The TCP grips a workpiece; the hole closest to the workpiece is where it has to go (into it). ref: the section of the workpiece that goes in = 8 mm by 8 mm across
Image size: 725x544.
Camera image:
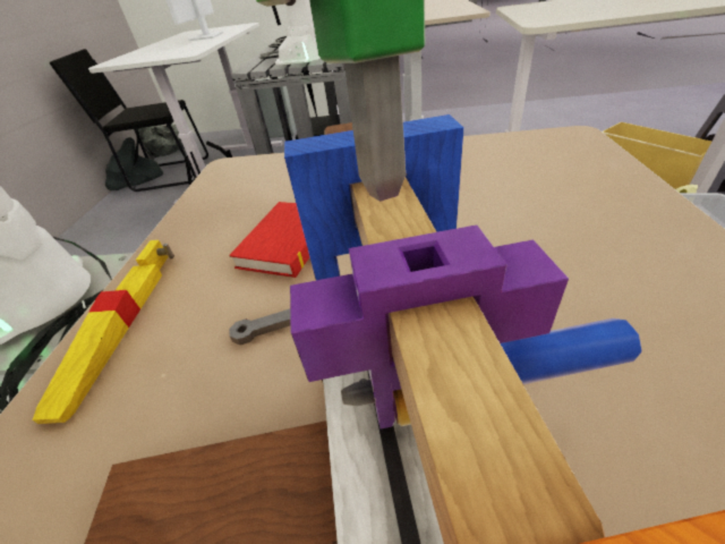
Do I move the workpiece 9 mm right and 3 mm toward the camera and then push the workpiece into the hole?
No. Tilt the workpiece's top 7 degrees toward the camera, pivoting on its lower end. Roll it 19 degrees clockwise, as seen from its top. Then make that move, and push it straight in.
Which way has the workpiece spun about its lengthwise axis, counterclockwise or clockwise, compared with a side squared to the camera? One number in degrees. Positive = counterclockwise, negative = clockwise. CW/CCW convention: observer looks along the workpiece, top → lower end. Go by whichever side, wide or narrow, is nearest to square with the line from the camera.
28
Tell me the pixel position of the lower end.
(384, 196)
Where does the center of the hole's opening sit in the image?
(422, 255)
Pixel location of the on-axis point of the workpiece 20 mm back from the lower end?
(375, 103)
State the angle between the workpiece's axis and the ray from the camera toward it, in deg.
68
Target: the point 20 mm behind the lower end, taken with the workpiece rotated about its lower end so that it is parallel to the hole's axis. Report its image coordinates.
(377, 105)
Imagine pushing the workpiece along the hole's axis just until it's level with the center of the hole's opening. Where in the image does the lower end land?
(388, 250)
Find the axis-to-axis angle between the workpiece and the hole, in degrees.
7
